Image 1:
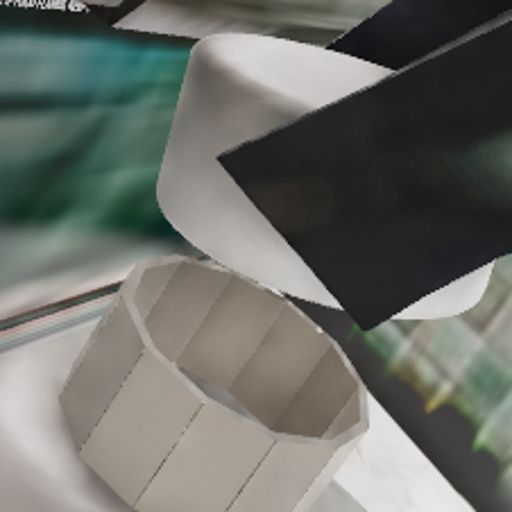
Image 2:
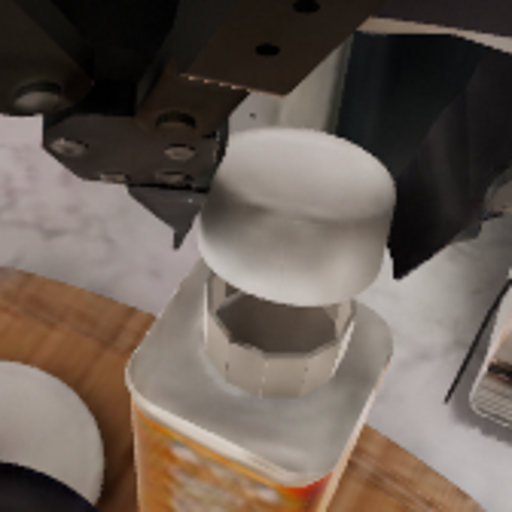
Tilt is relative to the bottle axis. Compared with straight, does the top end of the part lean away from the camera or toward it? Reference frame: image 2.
away
